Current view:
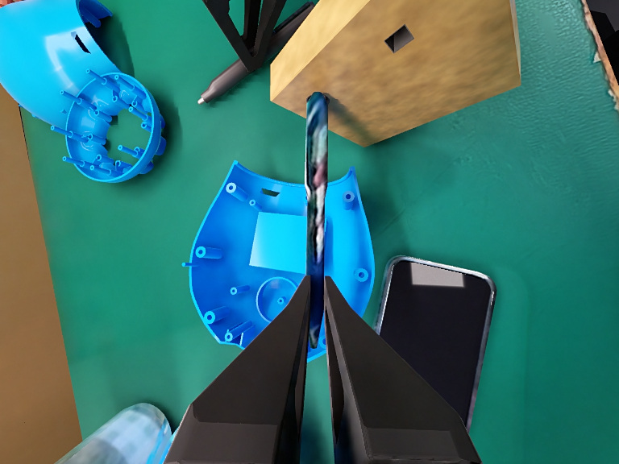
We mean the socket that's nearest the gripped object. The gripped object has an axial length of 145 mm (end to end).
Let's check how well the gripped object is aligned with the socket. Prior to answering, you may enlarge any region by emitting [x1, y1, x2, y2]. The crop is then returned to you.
[240, 40, 370, 170]
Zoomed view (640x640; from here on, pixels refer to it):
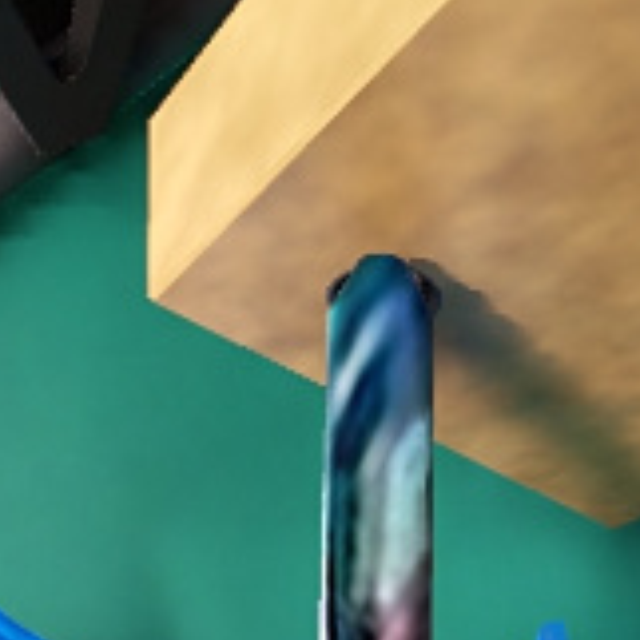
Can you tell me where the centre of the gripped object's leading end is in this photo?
(382, 266)
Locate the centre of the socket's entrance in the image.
(384, 299)
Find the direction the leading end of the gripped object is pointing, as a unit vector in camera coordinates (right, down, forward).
[0.01, -1.00, -0.04]
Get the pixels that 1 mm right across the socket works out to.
8.2
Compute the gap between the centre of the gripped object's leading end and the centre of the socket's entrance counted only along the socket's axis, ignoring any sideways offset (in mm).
2 mm
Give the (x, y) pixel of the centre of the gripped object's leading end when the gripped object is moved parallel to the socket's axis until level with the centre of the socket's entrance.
(382, 249)
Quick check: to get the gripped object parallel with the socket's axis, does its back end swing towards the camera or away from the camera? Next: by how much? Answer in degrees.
Towards, 3°
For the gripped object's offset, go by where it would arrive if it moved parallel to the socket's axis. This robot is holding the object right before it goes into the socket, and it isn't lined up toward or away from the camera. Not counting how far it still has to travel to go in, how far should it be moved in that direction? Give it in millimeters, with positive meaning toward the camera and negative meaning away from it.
-8 mm
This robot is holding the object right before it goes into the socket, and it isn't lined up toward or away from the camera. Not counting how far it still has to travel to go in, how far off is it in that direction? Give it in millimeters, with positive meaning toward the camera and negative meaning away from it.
+8 mm
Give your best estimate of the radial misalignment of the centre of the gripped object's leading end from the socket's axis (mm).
8 mm
